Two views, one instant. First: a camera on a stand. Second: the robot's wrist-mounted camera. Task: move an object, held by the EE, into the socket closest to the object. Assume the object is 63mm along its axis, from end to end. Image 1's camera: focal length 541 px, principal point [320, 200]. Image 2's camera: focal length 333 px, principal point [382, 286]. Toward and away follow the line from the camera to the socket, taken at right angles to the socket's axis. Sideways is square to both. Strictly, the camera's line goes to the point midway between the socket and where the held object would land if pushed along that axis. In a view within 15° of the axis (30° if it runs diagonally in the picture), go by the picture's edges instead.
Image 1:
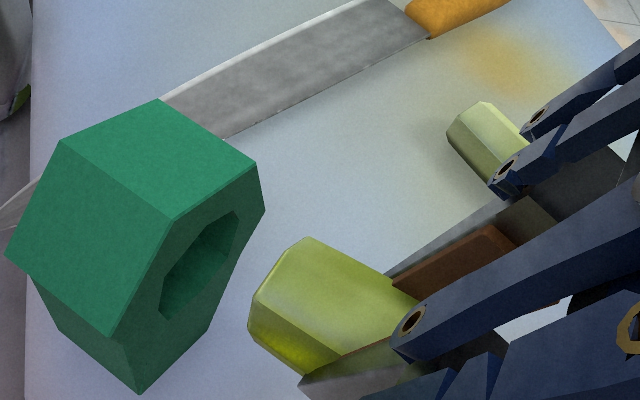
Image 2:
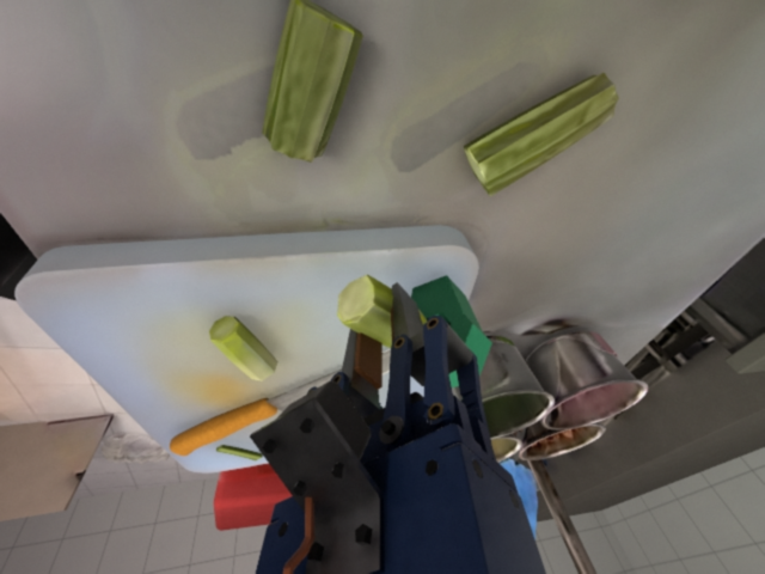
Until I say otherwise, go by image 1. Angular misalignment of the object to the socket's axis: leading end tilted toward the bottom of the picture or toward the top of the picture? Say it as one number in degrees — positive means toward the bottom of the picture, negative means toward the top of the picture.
2
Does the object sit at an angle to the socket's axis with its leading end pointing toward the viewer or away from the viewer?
away
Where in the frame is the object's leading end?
[278, 284]
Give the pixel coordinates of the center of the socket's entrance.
[200, 264]
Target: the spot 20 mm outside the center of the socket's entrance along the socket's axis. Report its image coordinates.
[258, 305]
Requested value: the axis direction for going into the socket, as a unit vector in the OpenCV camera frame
[-0.82, -0.53, 0.22]
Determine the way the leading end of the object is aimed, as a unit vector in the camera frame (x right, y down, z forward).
[-0.83, -0.47, 0.31]
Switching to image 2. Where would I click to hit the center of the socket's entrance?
[432, 335]
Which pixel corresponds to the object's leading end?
[410, 332]
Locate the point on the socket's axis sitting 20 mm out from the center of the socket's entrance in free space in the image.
[418, 324]
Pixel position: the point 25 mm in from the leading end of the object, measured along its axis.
[391, 320]
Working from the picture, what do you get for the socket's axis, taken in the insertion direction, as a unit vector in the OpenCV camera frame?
[0.59, 0.49, 0.64]
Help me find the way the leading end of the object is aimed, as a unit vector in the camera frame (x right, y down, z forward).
[0.56, 0.41, 0.72]
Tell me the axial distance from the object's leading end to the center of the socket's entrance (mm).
21.5
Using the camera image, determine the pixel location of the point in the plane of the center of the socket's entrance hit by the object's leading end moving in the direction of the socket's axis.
[426, 343]
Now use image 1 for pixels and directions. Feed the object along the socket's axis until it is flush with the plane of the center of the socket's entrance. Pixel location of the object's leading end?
[216, 241]
